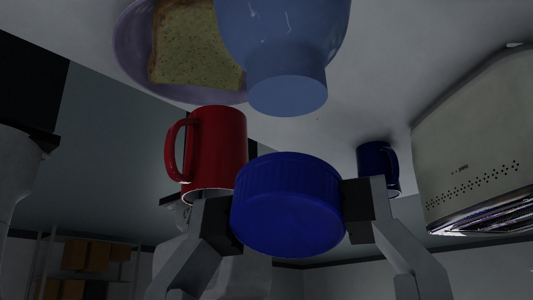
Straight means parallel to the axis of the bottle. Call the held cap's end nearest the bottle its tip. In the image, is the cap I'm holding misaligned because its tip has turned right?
Yes
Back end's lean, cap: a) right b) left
b
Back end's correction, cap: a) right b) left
a
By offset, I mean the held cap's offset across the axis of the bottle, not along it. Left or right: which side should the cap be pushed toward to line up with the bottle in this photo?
right
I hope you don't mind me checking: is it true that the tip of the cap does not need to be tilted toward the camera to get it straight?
No
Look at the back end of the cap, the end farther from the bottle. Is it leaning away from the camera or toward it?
Toward it
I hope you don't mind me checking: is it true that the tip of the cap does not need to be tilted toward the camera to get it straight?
No
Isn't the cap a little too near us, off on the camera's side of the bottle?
Yes
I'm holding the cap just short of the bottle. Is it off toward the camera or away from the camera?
It's off toward the camera.
